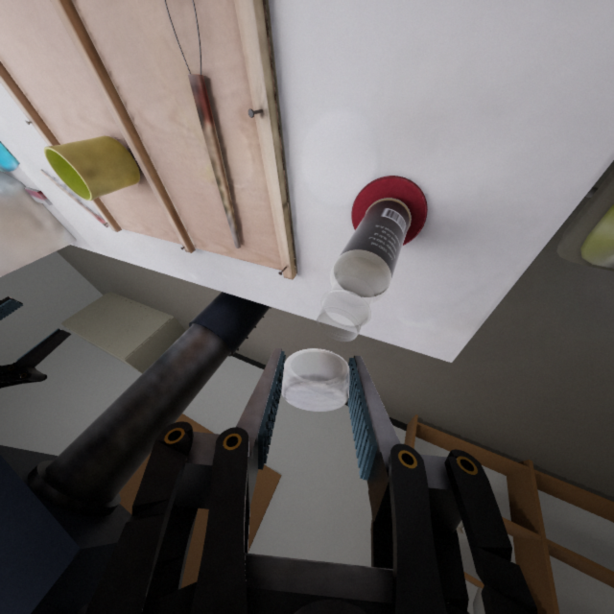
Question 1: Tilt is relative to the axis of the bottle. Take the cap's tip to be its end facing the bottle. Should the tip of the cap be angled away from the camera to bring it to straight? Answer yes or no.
no

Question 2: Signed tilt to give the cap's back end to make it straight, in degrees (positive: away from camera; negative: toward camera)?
+11°

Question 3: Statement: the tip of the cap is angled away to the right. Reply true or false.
false

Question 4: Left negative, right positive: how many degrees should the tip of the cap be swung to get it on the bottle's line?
19°
